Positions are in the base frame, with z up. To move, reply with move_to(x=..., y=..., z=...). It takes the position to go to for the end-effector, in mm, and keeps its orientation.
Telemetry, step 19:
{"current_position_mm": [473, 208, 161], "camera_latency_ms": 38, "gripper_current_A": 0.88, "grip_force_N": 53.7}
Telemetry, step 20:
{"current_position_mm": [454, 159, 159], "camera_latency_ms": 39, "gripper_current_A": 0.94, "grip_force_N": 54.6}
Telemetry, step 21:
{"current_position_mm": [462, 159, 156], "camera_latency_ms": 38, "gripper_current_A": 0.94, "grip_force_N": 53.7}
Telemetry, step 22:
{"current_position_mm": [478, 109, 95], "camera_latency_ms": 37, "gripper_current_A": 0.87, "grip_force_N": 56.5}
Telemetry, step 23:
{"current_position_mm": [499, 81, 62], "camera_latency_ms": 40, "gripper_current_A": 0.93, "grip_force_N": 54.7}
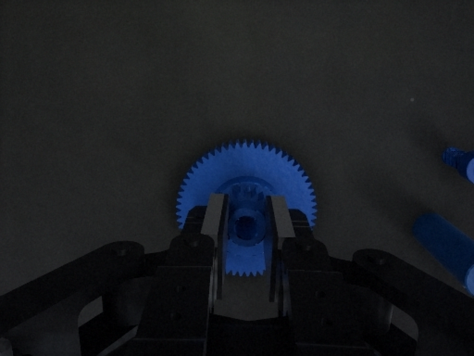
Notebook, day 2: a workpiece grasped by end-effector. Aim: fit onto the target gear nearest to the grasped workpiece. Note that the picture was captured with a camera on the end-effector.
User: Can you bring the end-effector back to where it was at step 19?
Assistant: move_to(x=473, y=208, z=161)

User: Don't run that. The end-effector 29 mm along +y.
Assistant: move_to(x=499, y=110, z=62)
